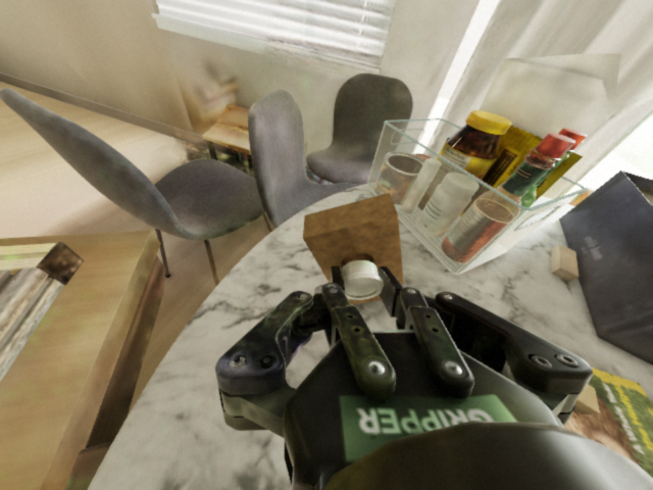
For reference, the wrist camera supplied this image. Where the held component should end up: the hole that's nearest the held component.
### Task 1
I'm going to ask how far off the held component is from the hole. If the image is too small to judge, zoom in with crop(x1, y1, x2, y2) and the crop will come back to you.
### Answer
crop(310, 200, 420, 310)
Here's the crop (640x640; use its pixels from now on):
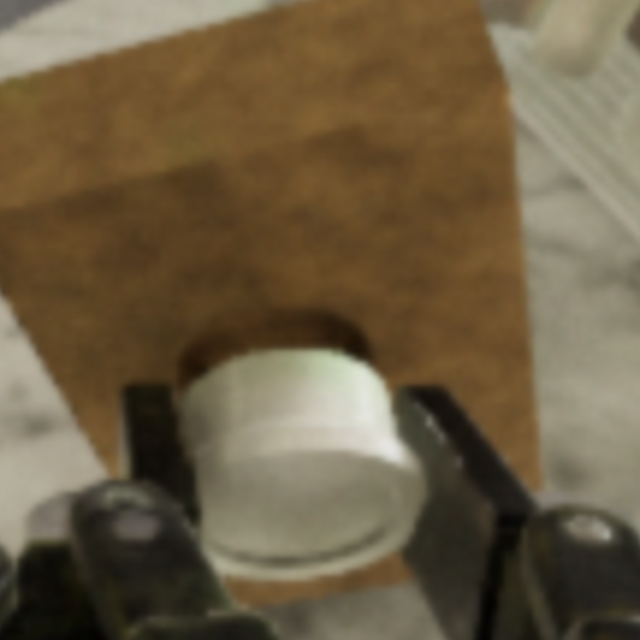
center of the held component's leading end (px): (281, 410)
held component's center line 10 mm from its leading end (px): (290, 473)
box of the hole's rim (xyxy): [176, 307, 374, 425]
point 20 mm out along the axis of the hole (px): (291, 481)
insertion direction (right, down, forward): [-0.02, -0.75, 0.67]
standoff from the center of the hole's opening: 17.1 mm
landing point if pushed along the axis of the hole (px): (267, 313)
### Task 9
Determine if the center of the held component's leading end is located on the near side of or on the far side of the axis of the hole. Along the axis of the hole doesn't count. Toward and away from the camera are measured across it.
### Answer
near side
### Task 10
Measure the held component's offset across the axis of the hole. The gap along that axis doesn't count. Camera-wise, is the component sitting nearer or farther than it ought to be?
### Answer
nearer
